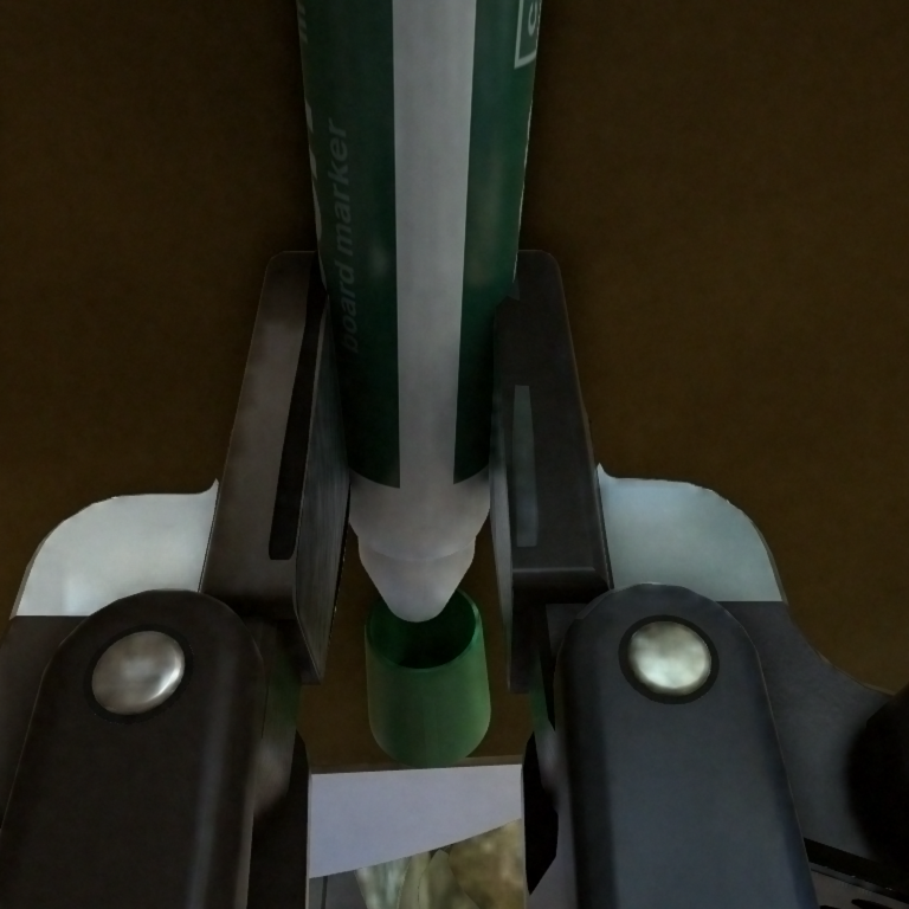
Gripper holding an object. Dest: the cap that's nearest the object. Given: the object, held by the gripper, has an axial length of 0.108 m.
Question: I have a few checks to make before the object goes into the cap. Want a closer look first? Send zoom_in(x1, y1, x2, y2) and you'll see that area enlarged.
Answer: zoom_in(90, 180, 600, 690)
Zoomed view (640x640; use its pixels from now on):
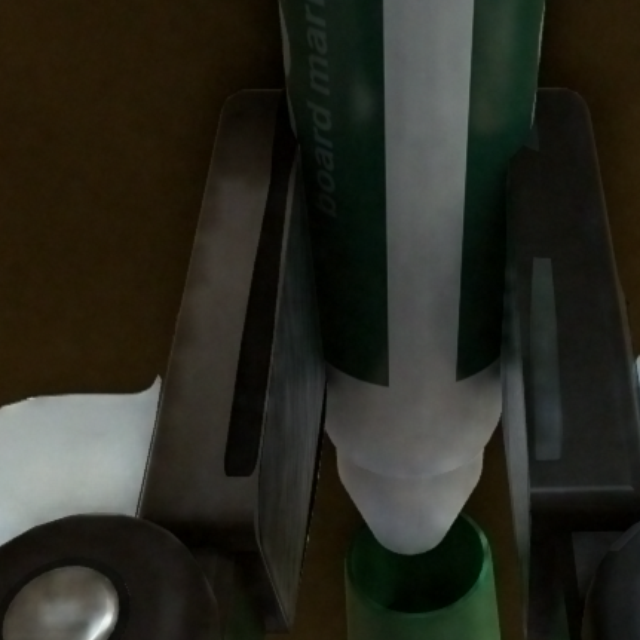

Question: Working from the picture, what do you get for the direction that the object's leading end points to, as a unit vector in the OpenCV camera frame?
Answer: [-0.04, 0.76, 0.65]

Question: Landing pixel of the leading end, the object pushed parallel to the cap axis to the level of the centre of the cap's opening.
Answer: (412, 554)

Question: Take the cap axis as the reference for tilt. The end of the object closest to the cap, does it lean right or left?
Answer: It leans left.

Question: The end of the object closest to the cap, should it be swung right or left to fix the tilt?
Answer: It should be swung right.

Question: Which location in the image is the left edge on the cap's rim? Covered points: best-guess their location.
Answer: (350, 562)

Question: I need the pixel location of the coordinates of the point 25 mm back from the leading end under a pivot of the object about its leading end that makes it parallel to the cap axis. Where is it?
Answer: (395, 347)

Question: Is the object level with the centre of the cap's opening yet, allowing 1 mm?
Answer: No

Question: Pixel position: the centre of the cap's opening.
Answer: (417, 555)

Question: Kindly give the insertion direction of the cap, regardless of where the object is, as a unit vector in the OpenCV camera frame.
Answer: [0.02, 0.76, 0.66]

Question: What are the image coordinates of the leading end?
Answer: (409, 523)

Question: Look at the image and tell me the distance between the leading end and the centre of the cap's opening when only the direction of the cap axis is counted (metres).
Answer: 0.0054

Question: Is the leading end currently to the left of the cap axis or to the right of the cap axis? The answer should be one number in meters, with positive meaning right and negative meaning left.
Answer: -0.0006
